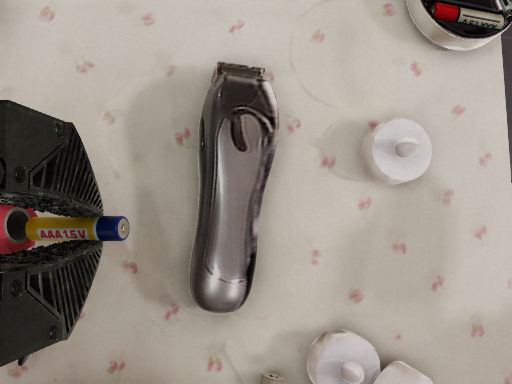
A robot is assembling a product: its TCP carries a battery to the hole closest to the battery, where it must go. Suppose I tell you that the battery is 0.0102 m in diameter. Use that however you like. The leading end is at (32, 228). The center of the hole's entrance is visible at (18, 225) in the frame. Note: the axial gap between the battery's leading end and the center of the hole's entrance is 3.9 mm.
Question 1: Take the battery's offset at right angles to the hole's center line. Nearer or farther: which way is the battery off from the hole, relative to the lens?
Farther
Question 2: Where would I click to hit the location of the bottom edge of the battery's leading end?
(33, 240)
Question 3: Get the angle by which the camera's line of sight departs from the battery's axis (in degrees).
49°
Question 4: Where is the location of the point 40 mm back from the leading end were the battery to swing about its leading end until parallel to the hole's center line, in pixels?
(115, 222)
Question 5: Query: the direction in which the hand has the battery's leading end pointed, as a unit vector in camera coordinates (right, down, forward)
[-0.96, 0.03, 0.29]
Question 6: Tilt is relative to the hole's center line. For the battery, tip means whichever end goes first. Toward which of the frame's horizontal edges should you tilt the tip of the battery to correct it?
Toward the bottom edge
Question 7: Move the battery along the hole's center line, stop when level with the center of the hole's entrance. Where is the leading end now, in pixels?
(25, 229)
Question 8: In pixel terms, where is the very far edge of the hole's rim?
(29, 224)
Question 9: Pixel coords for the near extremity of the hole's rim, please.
(6, 226)
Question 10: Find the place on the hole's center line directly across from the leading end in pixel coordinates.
(26, 224)
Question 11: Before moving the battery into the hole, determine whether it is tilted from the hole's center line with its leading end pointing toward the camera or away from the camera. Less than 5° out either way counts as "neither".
neither
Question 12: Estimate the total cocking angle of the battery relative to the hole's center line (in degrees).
3°
